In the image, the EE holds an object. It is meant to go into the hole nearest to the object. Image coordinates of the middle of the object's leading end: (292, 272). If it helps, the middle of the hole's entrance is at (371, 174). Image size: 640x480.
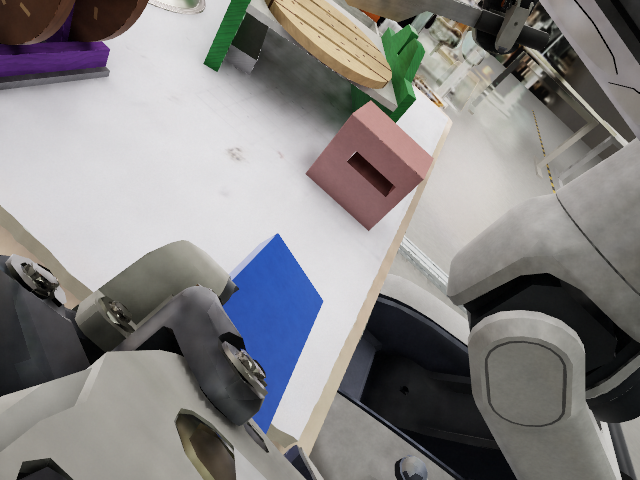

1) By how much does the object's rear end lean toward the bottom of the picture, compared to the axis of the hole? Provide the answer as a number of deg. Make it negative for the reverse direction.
-10

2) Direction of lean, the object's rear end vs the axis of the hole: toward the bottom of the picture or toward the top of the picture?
up

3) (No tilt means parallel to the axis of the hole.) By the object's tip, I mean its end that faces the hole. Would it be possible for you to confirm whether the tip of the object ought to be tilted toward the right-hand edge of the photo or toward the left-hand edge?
It ought to be tilted toward the right-hand edge.

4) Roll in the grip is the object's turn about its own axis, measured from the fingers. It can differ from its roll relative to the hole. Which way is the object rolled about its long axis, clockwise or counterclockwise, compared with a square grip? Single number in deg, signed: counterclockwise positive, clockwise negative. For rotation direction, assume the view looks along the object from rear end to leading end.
-9

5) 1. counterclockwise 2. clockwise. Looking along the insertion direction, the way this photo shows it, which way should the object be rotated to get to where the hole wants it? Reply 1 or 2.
1

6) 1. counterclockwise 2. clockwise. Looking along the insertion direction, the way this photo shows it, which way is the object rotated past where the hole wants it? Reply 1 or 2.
2
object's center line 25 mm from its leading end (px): (279, 291)
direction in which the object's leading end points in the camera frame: [0.22, -0.34, 0.92]
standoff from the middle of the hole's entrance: 172.4 mm
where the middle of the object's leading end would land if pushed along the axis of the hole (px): (370, 173)
